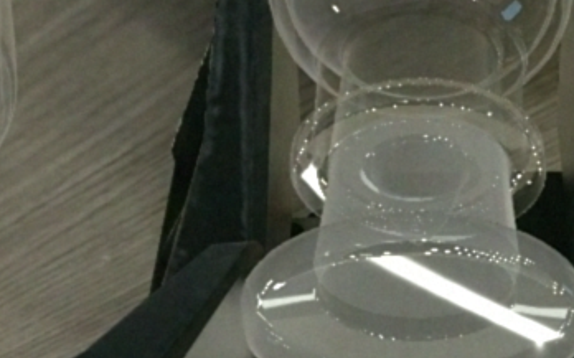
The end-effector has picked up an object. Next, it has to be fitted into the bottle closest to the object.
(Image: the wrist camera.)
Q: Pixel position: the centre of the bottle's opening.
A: x=418, y=179
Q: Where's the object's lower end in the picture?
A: x=420, y=166
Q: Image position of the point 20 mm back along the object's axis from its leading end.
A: x=416, y=315
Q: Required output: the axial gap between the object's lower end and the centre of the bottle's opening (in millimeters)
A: 4 mm
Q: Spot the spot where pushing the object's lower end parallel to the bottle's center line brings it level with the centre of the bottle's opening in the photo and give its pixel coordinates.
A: x=420, y=141
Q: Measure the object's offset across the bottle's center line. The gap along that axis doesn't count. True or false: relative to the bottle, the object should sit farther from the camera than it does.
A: True
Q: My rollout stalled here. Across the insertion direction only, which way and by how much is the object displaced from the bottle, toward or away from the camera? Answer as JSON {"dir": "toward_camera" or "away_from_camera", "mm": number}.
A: {"dir": "toward_camera", "mm": 8}
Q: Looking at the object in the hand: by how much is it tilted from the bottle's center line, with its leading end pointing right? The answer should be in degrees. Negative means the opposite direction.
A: 1
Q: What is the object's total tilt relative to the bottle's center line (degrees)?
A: 1°
